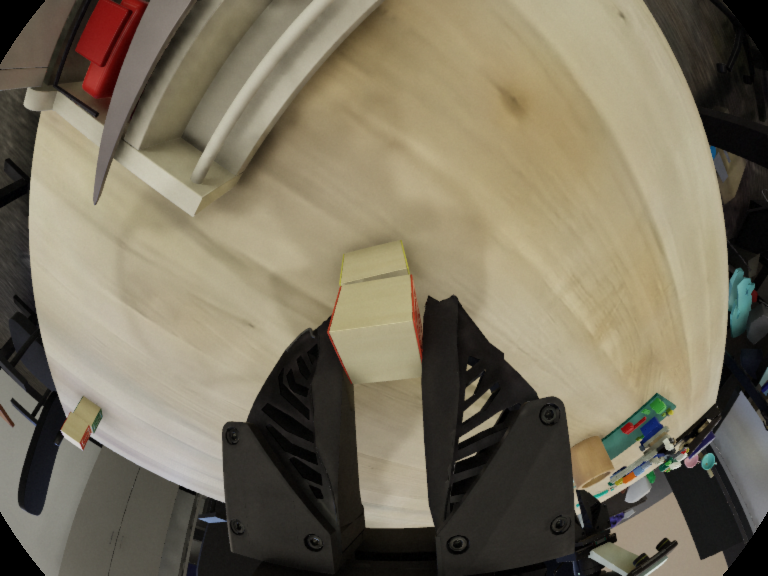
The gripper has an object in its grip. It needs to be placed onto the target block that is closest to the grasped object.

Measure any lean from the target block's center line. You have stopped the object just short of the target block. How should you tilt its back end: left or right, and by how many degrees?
Right, 6°
